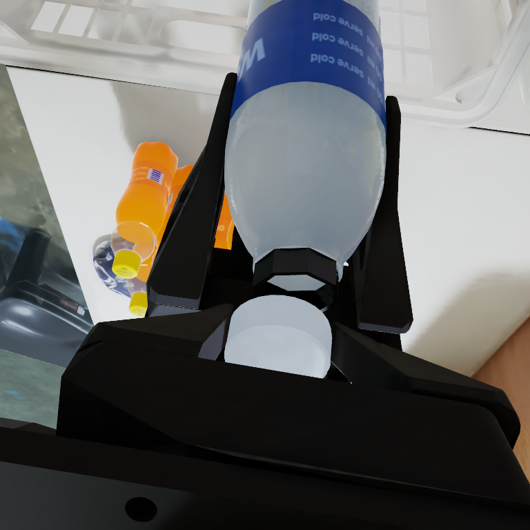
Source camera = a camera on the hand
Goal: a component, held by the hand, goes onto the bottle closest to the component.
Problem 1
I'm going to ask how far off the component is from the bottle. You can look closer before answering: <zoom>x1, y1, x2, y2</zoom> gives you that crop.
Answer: <zoom>180, 230, 360, 410</zoom>
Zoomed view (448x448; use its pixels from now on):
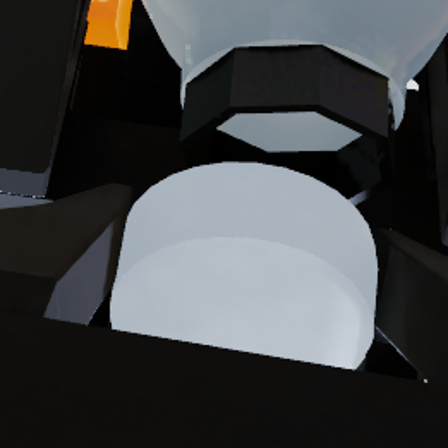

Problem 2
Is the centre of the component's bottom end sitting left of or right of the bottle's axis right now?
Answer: Left

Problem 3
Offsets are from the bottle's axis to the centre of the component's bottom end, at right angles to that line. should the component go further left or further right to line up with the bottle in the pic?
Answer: further right

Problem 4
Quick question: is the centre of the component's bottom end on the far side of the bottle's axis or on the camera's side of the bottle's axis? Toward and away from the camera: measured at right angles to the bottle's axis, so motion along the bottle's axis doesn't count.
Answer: Far side

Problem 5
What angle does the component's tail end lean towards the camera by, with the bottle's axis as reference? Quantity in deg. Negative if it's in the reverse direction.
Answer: 12.7
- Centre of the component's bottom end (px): (248, 250)
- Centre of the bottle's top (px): (287, 163)
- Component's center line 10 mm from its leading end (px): (241, 318)
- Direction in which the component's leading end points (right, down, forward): [0.09, -0.68, 0.73]
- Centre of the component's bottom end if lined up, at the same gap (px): (283, 211)
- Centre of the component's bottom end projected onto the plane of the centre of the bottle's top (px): (252, 204)
